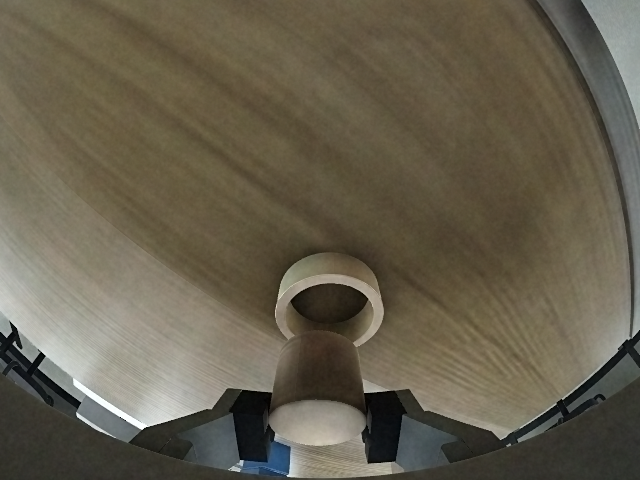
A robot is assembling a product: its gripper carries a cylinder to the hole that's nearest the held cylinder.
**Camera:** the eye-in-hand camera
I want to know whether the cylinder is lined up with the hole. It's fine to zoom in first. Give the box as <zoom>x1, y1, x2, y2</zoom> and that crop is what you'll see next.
<zoom>170, 230, 420, 480</zoom>
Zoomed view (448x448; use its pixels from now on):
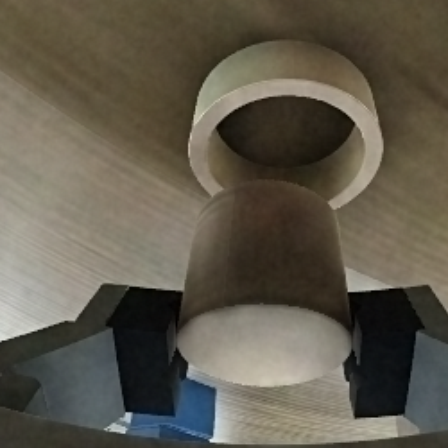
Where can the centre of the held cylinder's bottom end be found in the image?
(267, 230)
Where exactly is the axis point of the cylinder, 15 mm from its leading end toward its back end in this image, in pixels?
(265, 288)
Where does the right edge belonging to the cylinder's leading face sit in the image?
(338, 229)
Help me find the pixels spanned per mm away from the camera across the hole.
3.5
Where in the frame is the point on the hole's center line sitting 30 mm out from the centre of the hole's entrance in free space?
(289, 283)
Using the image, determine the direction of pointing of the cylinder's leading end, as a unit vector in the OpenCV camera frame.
[0.01, -0.37, 0.93]
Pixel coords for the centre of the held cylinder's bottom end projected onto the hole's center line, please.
(287, 196)
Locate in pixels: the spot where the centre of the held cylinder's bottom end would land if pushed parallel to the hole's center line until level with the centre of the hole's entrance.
(267, 193)
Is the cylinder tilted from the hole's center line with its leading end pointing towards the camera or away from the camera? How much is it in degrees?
6° away
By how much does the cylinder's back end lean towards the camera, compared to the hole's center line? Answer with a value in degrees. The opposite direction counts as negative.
6
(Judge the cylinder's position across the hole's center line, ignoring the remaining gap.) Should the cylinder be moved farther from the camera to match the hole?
No
